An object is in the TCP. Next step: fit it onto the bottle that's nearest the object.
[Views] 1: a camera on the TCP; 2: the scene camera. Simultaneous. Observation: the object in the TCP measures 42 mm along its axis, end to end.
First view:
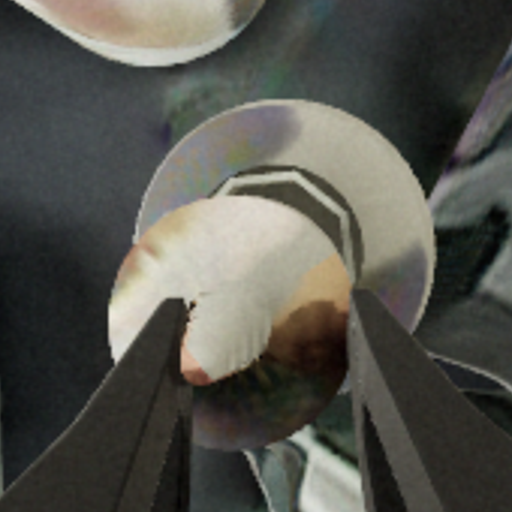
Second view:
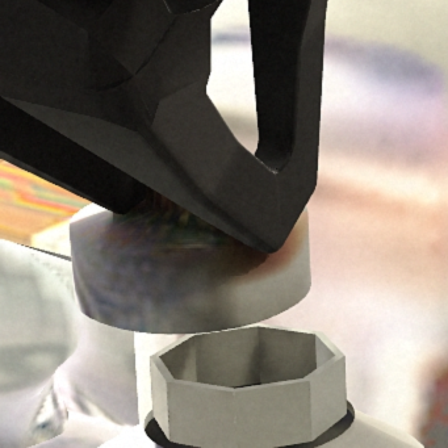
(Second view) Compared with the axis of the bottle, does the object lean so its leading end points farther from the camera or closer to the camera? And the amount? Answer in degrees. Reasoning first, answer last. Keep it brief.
If it were straight, the object would be seen about 71° from end-on
It's seen about 70° from end-on
Its back end leans 71 - 70 = 1° closer to the camera, so its leading end points farther from the camera
Answer: Farther, 1°

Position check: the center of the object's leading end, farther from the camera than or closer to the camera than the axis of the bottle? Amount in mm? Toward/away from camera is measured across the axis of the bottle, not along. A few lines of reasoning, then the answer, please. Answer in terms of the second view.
Leading end at (193, 293), bottle at (246, 355)
Gap along the axis ≈ 12.3 mm
Pushed straight on, it lands at (197, 366)
Its miss has a component of 8.6 px closer to the camera
Scale that way ≈ 2.2 px/mm
Offset = 8.6 / 2.2 = 3.9 mm
Answer: Closer, 3.9 mm

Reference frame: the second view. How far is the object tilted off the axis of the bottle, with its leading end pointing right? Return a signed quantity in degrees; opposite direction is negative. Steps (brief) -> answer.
Leading end at (193, 293)
10 mm back along its center line: (190, 233)
If it were straight, that would be at (190, 233)
The difference has a component of 0.7 px left
At about 6.43 px/mm, that's 0.7 / 6.43 = 0.1 mm
Its back end leans asin(0.1 / 10) = 1° that way, so its leading end points right
Answer: +1

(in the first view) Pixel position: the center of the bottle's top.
(270, 255)

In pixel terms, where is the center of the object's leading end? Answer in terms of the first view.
(240, 308)

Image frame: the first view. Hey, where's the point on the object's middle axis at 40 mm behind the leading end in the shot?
(201, 362)

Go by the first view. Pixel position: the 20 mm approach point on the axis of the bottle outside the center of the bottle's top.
(260, 262)

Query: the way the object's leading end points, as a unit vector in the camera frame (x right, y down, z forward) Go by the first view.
[0.07, 0.09, 0.99]

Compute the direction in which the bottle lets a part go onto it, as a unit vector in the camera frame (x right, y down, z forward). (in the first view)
[0.08, 0.12, 0.99]

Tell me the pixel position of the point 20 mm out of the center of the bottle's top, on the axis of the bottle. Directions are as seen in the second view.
(241, 237)

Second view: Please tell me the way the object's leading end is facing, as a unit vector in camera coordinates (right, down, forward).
[0.03, 0.96, 0.27]

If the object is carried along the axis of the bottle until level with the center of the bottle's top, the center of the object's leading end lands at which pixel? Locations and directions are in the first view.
(248, 299)

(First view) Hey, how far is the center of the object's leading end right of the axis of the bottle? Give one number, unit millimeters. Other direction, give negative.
-3.9

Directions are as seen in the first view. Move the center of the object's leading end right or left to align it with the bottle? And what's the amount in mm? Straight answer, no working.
Right, 3.9 mm
